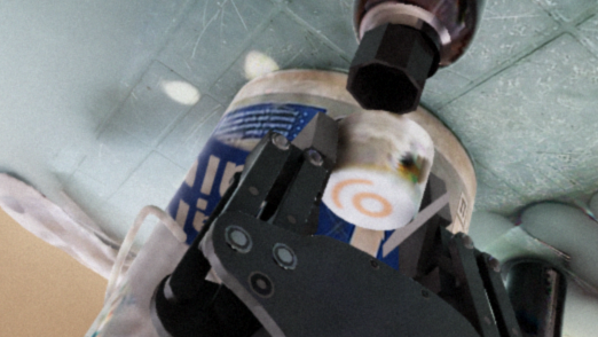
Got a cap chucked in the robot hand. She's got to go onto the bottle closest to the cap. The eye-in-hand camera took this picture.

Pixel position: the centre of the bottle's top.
(383, 89)
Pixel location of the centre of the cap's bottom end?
(383, 145)
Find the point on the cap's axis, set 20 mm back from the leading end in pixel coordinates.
(367, 198)
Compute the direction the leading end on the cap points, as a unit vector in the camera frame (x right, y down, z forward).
[0.26, -0.78, 0.57]
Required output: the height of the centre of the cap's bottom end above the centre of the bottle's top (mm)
23.1 mm
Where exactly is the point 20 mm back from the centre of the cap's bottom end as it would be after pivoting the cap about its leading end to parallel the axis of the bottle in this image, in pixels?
(365, 198)
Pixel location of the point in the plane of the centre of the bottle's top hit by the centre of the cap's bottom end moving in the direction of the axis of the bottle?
(401, 92)
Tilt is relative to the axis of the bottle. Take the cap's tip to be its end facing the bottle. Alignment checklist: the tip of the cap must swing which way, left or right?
right
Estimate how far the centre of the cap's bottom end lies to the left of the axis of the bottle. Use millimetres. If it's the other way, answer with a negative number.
-5.9
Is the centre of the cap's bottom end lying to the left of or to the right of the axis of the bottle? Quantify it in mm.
Right, 5.9 mm
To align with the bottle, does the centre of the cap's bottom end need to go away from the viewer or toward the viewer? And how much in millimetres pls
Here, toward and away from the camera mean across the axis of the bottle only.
Away, 1.8 mm
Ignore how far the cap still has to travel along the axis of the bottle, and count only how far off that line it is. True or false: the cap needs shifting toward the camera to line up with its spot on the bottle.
False
